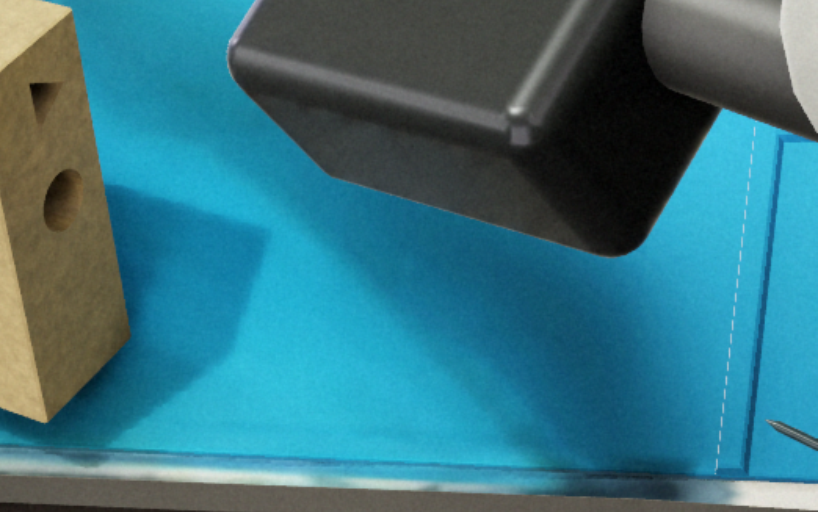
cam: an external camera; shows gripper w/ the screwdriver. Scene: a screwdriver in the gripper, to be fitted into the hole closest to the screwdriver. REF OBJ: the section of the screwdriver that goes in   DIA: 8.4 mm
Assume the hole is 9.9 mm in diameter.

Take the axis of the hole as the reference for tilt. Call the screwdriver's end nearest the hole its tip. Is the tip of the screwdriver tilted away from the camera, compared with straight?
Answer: No

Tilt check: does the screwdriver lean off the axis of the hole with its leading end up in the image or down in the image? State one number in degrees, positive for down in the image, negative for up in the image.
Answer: -9

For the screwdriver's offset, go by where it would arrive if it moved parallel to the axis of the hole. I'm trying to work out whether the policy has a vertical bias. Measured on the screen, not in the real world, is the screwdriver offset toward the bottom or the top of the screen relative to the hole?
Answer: Bottom

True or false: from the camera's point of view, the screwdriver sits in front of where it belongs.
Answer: True

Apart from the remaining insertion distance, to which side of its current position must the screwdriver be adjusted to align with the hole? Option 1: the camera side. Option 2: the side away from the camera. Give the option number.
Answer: 2

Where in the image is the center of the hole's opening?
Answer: (63, 200)

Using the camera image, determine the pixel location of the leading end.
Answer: (764, 419)

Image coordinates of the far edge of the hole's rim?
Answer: (81, 205)

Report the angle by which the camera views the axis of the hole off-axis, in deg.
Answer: 56

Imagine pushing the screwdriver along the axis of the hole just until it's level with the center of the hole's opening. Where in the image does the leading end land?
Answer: (54, 204)

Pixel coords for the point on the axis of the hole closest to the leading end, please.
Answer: (771, 413)
